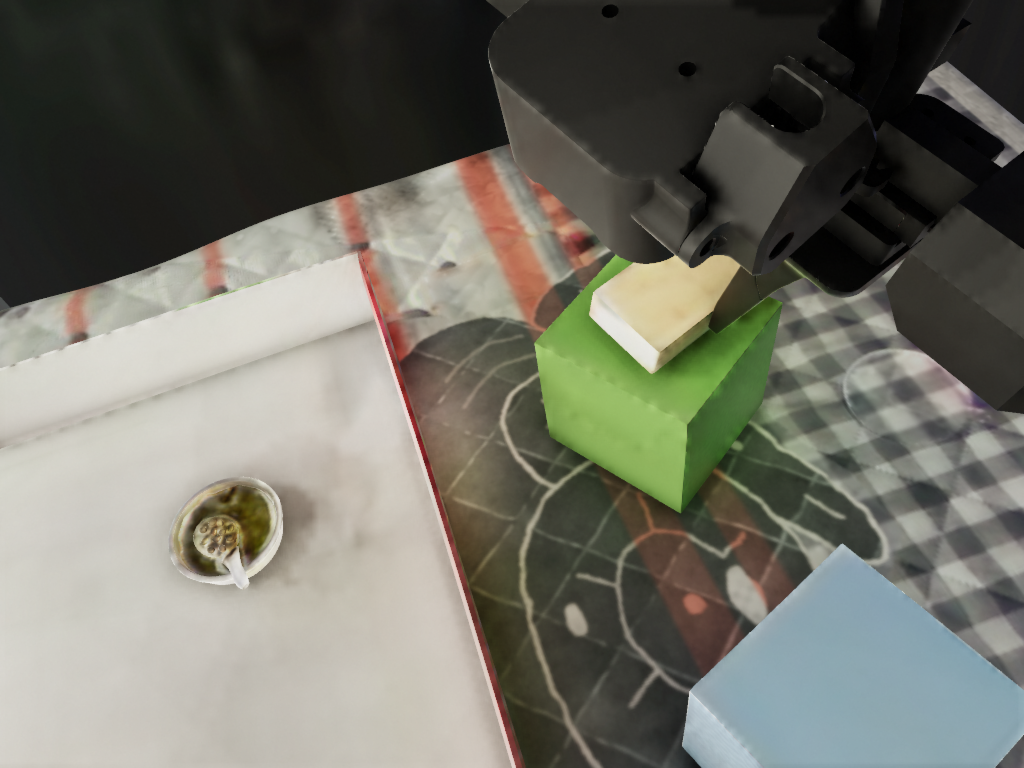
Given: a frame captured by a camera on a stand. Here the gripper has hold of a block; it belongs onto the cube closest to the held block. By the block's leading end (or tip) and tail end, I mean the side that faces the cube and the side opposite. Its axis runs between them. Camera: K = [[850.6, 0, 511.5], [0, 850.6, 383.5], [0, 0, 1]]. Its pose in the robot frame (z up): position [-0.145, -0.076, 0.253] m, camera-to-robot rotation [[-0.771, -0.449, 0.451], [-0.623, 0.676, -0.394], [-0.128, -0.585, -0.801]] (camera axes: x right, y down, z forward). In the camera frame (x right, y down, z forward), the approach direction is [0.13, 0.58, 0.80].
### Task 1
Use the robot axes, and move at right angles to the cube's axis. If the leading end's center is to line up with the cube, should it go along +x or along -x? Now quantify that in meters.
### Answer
+x, 0.004 m
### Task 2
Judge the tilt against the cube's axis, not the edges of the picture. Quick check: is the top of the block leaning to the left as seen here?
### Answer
No.
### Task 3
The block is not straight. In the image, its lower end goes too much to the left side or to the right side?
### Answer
left
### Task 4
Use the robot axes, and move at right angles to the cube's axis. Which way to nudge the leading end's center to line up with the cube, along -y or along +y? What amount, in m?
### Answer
+y, 0.010 m
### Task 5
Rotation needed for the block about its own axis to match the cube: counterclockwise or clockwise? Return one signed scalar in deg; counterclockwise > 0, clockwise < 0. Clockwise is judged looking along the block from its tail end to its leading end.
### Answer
11
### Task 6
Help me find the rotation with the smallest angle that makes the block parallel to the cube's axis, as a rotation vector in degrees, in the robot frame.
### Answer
[0, 11, 0]
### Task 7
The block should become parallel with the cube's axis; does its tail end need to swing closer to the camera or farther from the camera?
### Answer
farther
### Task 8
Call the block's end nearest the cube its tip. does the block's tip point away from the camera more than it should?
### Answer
yes
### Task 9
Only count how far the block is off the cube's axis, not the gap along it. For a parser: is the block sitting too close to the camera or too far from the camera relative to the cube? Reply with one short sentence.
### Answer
It is too far from the camera.
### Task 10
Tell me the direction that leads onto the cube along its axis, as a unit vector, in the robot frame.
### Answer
[0.00, 0.00, -1.00]
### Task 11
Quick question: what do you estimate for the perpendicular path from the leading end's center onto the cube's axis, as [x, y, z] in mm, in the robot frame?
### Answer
[3.7, 10.0, 0.0]
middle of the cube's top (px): (657, 322)
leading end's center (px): (683, 295)
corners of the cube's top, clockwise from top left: (632, 234), (784, 301), (687, 426), (532, 341)
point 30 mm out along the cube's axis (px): (658, 259)
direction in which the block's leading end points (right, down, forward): [-0.03, 0.49, 0.87]
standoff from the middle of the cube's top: 0.006 m
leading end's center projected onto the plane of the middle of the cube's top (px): (683, 307)
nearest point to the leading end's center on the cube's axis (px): (657, 310)
